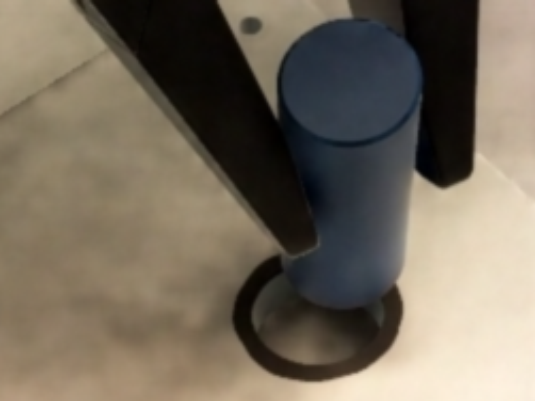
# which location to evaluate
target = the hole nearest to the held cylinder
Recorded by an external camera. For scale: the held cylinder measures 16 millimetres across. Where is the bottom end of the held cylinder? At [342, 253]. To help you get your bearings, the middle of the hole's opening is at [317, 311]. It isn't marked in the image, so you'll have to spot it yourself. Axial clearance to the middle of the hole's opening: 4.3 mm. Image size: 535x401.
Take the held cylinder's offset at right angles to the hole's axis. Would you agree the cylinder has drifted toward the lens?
No
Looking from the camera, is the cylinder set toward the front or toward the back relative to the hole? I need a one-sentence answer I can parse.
It is set toward the back.
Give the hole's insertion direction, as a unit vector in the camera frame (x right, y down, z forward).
[0.17, 0.53, 0.83]
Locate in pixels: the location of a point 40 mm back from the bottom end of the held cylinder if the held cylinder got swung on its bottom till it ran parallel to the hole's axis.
[340, 44]
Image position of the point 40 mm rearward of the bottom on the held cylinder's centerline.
[347, 116]
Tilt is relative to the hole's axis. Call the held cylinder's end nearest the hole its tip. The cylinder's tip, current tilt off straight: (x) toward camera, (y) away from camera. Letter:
y
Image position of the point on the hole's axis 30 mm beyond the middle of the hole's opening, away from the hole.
[313, 164]
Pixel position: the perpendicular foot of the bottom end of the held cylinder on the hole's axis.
[317, 291]
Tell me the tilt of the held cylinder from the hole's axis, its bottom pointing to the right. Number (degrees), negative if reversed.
-1
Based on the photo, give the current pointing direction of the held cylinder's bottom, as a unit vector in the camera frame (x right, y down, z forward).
[0.17, 0.30, 0.94]
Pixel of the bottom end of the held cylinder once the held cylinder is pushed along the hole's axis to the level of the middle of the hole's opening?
[343, 273]
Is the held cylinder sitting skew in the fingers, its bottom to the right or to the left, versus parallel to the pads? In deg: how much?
0 degrees
